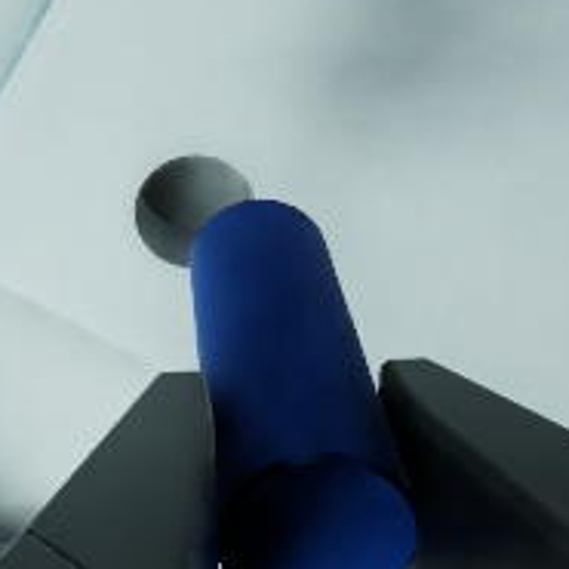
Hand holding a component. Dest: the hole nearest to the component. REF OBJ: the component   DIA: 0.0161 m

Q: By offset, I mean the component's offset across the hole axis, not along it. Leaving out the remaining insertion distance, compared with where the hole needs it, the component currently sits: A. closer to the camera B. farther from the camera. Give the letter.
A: A

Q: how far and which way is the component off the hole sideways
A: 7.1 mm right
